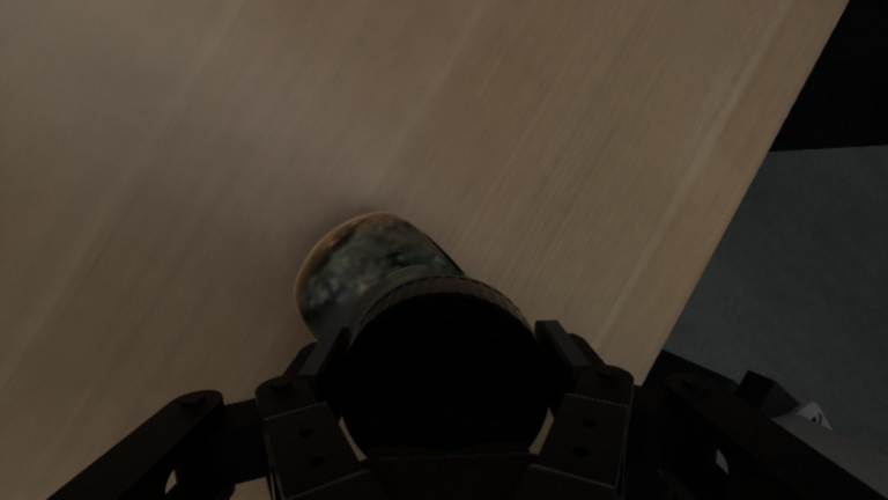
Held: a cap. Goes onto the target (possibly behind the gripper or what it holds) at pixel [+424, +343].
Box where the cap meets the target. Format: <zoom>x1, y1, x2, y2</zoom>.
<zoom>260, 170, 590, 500</zoom>
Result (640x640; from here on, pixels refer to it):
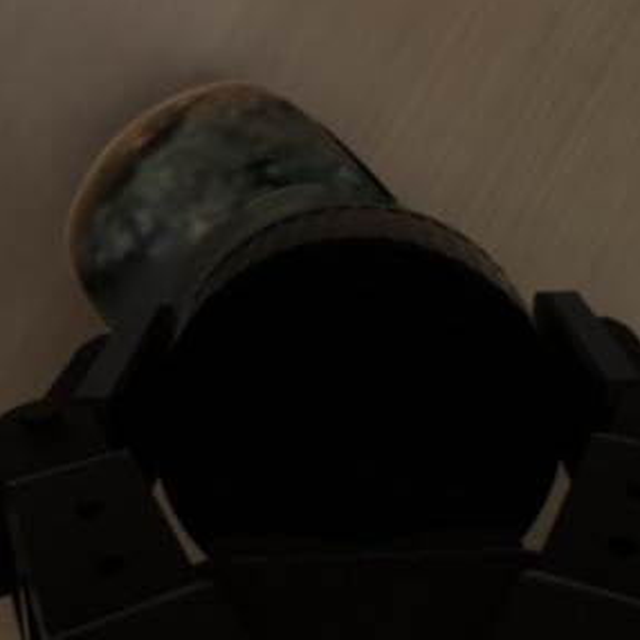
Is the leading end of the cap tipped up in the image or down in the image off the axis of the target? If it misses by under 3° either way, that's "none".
none
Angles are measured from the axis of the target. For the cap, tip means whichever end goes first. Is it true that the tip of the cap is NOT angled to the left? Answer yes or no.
yes
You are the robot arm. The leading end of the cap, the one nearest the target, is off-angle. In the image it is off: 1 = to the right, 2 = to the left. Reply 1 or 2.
1
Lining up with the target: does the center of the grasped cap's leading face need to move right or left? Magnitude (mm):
right, 0.2 mm
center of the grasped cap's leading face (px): (357, 379)
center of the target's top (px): (318, 336)
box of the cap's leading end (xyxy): [175, 202, 538, 541]
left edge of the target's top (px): (158, 359)
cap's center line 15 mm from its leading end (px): (359, 420)
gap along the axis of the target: 21.7 mm
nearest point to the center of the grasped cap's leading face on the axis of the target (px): (357, 379)
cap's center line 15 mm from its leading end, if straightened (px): (390, 415)
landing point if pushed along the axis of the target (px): (318, 336)
